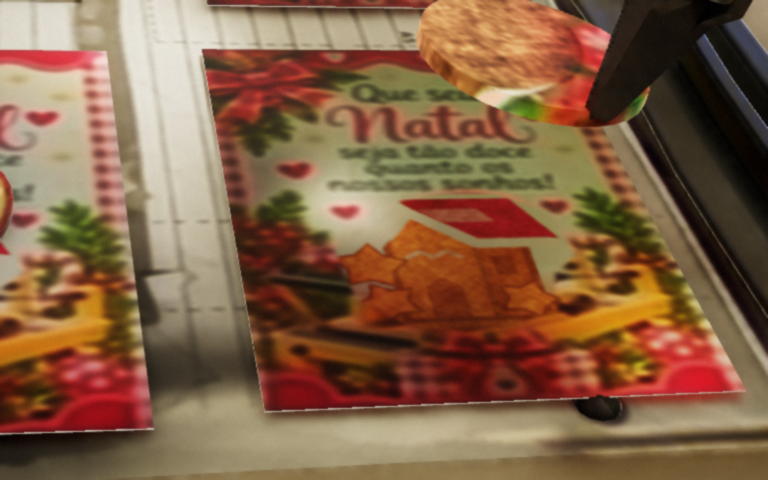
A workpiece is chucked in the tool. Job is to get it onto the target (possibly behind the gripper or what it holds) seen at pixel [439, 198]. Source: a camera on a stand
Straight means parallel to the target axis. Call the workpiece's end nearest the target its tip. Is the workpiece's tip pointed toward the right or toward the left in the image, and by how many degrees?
Toward the left, 7°
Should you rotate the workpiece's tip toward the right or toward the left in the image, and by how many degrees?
Toward the right, 7°
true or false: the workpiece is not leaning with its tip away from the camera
true
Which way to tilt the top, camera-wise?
Toward the camera.
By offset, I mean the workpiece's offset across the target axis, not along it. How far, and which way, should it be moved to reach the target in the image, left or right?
15.5 mm left
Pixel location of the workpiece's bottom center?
(530, 65)
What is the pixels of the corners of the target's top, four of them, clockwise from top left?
(199, 44), (561, 50), (750, 396), (263, 410)
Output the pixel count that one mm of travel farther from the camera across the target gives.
2.3
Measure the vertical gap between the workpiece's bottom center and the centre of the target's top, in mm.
38.1 mm
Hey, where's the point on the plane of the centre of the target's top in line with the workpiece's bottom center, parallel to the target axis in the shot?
(504, 208)
